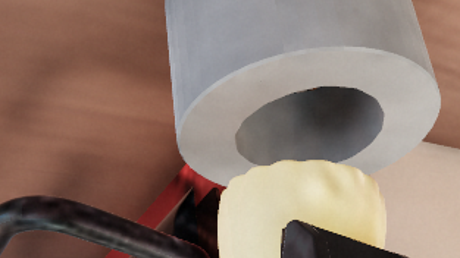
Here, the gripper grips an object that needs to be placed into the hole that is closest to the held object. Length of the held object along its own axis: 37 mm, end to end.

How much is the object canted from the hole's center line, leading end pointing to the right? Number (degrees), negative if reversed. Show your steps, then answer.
Leading end at x=304, y=197
10 mm back along its center line: x=302, y=246
If it were straight, that would be at x=313, y=246
The difference has a component of 10.6 px to the left
At about 5.5 px/mm, that's 10.6 / 5.5 = 1.9 mm
Its tail end leans asin(1.9 / 10) = 11° that way, so its leading end points to the right
So: 11

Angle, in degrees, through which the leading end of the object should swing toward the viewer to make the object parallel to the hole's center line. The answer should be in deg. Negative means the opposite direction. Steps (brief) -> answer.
If it were straight, the object would be seen about 64° from end-on
It's seen about 63° from end-on
Its tail end leans 64 - 63 = 1° toward the viewer, so its leading end points away from the viewer
So: 1

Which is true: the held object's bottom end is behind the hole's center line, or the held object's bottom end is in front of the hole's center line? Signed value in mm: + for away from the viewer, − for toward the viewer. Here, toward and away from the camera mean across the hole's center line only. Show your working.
Leading end at x=304, y=197, hole at x=311, y=131
Gap along the axis ≈ 19.9 mm
Pushed straight in, it lands at x=289, y=110
Its miss has a component of 24.5 px toward the viewer
Scale that way ≈ 2.53 px/mm
Offset = 24.5 / 2.53 = 9.7 mm
So: -9.7
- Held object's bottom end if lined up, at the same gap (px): x=328, y=215
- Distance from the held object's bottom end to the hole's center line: 10.4 mm
